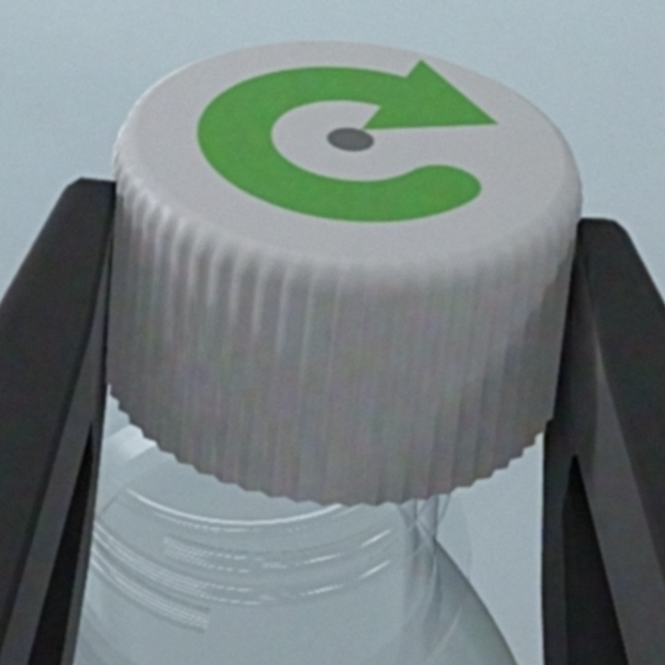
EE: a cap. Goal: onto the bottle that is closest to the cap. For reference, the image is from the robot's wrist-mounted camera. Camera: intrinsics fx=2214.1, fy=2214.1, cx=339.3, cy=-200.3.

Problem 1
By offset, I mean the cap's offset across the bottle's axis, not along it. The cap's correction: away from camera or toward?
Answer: Away from the camera.
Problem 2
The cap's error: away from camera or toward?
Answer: Toward the camera.
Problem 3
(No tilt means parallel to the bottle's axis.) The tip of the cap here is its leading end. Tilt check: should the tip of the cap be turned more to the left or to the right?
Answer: right
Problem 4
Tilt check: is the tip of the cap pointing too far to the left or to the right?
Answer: left
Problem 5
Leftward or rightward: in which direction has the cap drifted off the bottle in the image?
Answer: Rightward
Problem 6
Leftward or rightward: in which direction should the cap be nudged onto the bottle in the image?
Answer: Leftward
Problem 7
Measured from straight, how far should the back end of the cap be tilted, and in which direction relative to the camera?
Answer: 9.1°, toward the camera
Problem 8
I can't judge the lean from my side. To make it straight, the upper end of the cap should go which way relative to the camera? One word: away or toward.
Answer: toward
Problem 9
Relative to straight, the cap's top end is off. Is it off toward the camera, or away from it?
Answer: away
